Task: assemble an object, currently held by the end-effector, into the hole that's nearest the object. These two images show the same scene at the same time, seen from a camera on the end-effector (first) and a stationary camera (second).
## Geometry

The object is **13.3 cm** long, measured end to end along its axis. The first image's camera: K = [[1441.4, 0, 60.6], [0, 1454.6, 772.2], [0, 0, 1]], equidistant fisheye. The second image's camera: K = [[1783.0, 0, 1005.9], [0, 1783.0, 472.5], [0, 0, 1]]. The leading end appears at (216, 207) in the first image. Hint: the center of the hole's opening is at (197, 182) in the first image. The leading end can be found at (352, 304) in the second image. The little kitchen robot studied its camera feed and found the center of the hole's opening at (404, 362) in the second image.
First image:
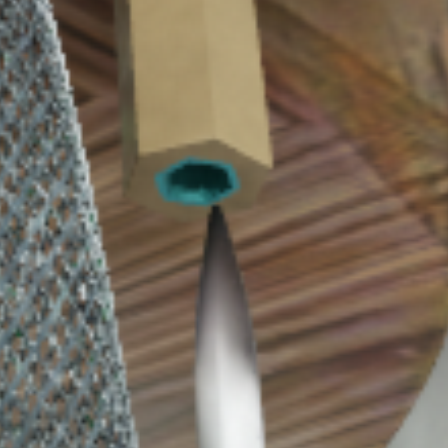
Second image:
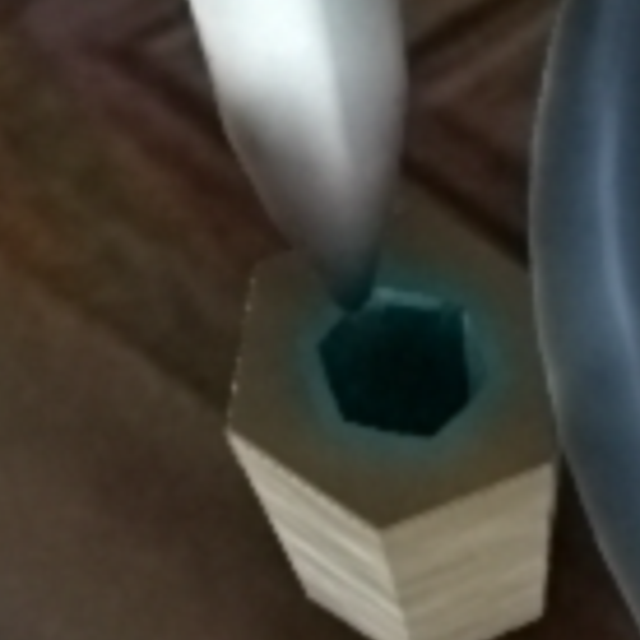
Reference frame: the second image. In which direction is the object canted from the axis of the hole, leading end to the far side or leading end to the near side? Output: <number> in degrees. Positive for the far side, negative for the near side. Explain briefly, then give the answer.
Leading end at (352, 304)
20 mm back along its center line: (313, 107)
If it were straight, that would be at (315, 144)
The difference has a component of 37.5 px to the far side
At about 20.02 px/mm, that's 37.5 / 20.02 = 1.9 mm
Its tail end leans asin(1.9 / 20) = 5° that way, so its leading end points to the near side
Answer: -5
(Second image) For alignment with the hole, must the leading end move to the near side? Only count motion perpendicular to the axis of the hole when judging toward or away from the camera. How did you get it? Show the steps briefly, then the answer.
The second image: leading end at (352, 304), hole at (404, 362)
The first image: leading end at (216, 207), hole at (197, 182)
Let g be the gap along the axis, d the offset away from the second image's camera, and s the offset to the right in the second image
s ≈ -2.1 mm
In the second image it looks 3.6 mm out along the axis: 0.34 g + 0.94 d + 0.03 s = 3.6
In the first image it looks 3.5 mm out along the axis: 0.82 g + 0.57 d + 0.02 s = 3.5
Solving: g = 2.2 mm, d = 3.1 mm
Answer: yes
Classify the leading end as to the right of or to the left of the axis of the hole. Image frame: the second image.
left
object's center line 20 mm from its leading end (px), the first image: (225, 344)
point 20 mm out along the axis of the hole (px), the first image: (207, 312)
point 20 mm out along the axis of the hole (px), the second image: (379, 219)
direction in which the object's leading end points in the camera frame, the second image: [-0.24, 0.37, 0.90]
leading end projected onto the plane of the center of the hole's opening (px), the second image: (355, 318)
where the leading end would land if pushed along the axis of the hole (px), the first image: (215, 193)
